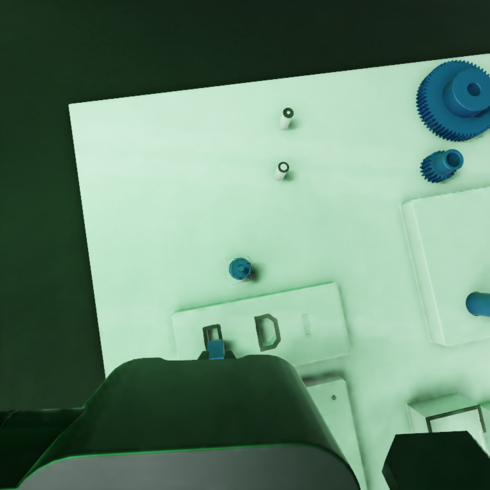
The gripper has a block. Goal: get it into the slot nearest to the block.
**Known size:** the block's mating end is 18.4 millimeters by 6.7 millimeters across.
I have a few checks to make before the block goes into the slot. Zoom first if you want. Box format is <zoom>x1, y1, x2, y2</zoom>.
<zoom>170, 300, 270, 400</zoom>
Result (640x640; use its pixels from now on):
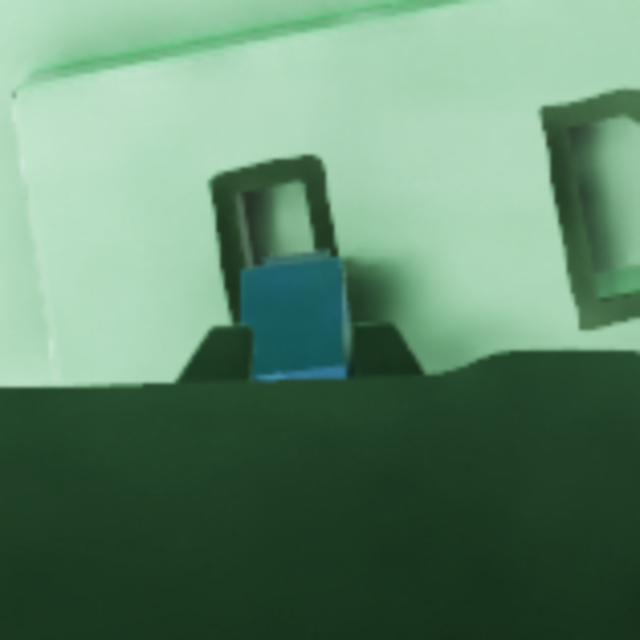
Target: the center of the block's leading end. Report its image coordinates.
(307, 345)
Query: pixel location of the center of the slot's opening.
(283, 279)
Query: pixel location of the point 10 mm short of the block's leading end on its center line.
(304, 375)
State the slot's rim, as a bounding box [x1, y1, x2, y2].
[232, 179, 335, 381]
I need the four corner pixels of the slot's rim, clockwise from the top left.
(232, 193), (303, 179), (335, 366), (263, 381)
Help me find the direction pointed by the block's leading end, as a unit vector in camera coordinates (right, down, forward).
[-0.06, 0.08, 0.99]
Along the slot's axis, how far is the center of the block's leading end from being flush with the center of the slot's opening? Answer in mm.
Can't tell exactly from nearly end-on: about 0 to 17 mm. A side view would settle it.
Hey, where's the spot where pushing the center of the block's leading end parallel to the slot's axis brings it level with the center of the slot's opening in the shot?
(308, 326)
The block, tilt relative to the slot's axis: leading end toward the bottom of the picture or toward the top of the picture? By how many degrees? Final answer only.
Up, 1.0 degrees
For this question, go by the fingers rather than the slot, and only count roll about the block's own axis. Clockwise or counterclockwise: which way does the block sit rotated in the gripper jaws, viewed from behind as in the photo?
Counterclockwise
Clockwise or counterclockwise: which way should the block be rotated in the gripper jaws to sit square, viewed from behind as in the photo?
Clockwise
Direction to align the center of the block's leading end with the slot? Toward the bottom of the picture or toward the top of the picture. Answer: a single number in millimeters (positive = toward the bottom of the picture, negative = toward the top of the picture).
-4.8
